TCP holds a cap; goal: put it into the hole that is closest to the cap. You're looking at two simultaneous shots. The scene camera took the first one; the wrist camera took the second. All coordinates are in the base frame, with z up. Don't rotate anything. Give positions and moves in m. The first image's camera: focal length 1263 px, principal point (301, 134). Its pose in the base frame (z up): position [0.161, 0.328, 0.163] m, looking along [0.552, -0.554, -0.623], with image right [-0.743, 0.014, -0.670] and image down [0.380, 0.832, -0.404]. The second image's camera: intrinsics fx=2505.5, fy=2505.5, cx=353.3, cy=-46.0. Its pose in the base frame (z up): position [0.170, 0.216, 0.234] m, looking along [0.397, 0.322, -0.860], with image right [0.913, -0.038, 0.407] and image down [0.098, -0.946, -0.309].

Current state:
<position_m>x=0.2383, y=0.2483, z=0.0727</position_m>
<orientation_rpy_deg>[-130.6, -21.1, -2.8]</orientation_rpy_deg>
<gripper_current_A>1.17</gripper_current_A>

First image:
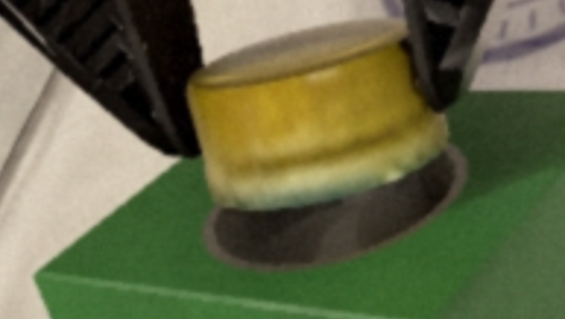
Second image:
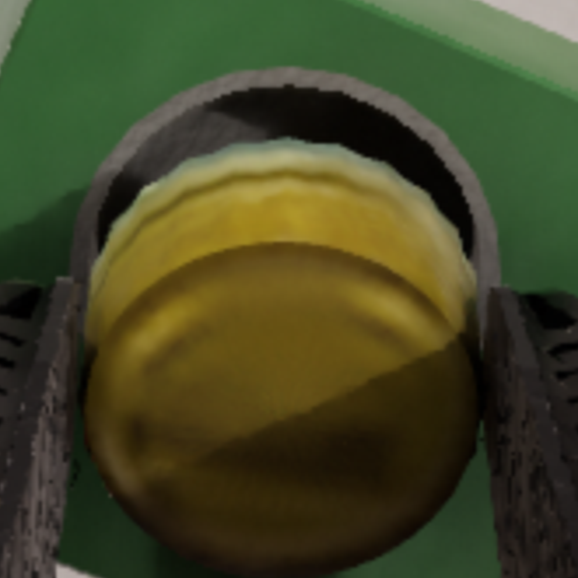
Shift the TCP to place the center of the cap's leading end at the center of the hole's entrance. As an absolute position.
x=0.2393, y=0.2516, z=0.0710
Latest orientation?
[-130.6, -21.1, -2.8]
